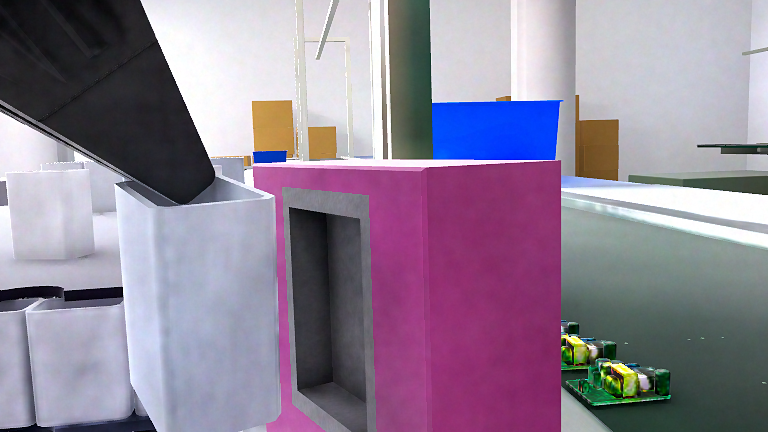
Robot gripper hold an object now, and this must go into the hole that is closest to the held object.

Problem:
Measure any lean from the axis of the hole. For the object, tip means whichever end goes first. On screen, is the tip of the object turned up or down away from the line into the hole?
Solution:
up

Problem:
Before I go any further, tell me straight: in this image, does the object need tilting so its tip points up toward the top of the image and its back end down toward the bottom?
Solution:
No

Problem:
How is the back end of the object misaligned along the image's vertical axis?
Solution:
Tilted down

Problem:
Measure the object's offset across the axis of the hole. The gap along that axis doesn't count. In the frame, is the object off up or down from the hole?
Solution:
up

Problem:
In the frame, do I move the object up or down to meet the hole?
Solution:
down

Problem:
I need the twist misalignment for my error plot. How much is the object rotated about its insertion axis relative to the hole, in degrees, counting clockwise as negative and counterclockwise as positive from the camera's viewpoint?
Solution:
-6°

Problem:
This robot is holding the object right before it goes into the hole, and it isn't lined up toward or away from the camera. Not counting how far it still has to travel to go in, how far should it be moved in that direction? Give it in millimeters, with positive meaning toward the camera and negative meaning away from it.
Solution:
+4 mm

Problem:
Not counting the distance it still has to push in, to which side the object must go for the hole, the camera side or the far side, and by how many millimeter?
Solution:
To the camera side, 4 mm.
